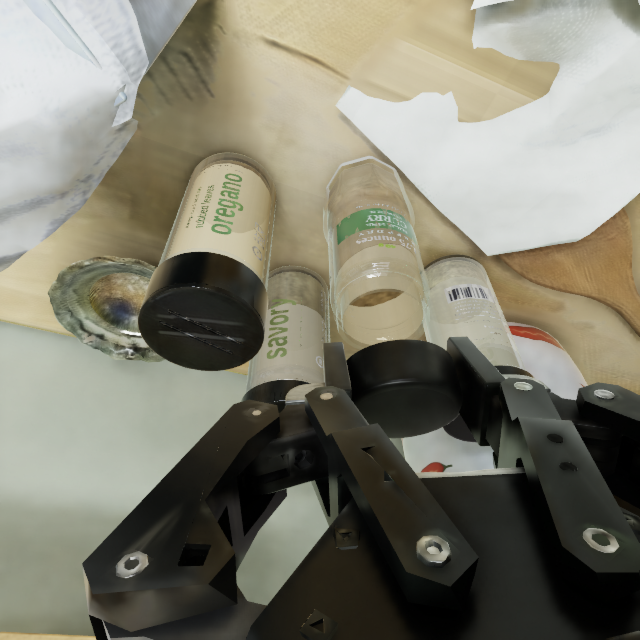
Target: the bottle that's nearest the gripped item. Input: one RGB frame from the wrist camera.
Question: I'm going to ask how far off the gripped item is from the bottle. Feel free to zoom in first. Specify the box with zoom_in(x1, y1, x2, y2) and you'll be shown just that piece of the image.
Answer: zoom_in(250, 210, 490, 450)
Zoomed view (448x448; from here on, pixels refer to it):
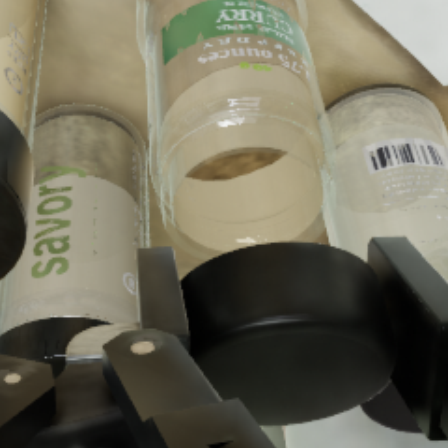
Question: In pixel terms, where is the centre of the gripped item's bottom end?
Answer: x=272, y=302
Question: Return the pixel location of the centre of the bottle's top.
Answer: x=248, y=209
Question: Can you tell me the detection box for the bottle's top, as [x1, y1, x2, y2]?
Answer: [161, 144, 336, 266]
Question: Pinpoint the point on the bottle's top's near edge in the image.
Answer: x=238, y=145
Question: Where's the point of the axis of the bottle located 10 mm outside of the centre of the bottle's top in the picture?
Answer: x=253, y=244
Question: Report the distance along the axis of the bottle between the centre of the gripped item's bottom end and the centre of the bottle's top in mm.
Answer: 25.7 mm
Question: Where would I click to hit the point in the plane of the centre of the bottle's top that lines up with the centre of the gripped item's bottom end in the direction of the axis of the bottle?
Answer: x=257, y=207
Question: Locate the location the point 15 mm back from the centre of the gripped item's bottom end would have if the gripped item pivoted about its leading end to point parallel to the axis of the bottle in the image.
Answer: x=282, y=368
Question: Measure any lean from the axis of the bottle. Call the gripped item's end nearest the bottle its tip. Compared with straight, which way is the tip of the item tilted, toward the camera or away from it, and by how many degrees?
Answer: Toward the camera, 5.9°
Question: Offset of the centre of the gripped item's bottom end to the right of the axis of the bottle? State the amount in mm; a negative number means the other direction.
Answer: 1.9
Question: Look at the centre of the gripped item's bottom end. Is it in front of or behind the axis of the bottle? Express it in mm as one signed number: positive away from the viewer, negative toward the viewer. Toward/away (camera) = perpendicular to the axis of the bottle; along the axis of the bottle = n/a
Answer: -0.3
